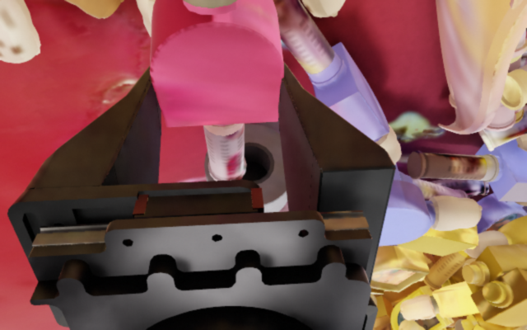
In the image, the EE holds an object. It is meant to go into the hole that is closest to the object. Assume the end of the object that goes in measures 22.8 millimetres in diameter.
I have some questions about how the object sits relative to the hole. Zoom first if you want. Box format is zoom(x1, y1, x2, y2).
zoom(150, 100, 290, 240)
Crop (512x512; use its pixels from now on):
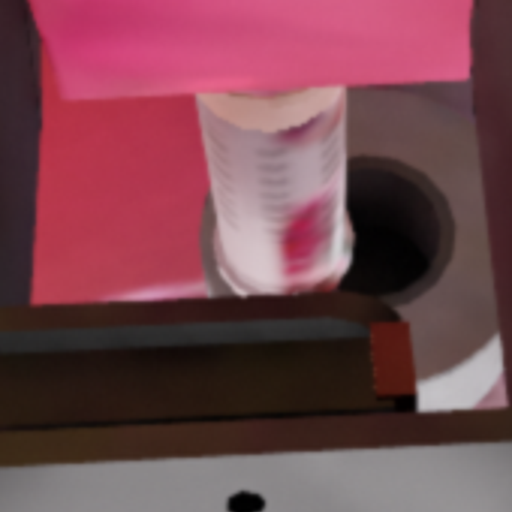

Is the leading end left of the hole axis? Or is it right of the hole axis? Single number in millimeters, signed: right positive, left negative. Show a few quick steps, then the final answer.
Leading end at (284, 246), hole at (369, 231)
Gap along the axis ≈ 1.2 mm
Pushed straight in, it lands at (284, 249)
Its miss has a component of 85.1 px left
Scale that way ≈ 5.93 px/mm
Offset = 85.1 / 5.93 = 14.4 mm
Answer: -14.4

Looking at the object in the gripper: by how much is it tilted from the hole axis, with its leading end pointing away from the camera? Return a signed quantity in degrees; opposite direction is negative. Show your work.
If it were straight, the object would be seen about 25° from end-on
It's seen about 25° from end-on
Its back end leans 25 - 25 = 0°
Answer: 0

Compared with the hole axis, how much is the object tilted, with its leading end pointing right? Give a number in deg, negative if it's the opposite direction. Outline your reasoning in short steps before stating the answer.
Leading end at (284, 246)
50 mm back along its center line: (270, 94)
If it were straight, that would be at (273, 93)
The difference has a component of 2.7 px left
At about 7.25 px/mm, that's 2.7 / 7.25 = 0.4 mm
Its back end leans asin(0.4 / 50) = 0° that way
Answer: 0

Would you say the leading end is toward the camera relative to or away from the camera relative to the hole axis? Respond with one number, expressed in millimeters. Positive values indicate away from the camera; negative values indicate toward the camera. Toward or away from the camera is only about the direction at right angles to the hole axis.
-3.2

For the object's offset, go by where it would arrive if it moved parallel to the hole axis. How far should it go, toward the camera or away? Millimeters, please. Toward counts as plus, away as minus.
-3.2 mm
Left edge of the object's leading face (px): (214, 248)
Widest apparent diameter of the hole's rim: 143 px
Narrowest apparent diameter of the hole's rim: 127 px
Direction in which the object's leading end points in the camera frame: [-0.04, 0.43, 0.90]
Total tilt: 1°
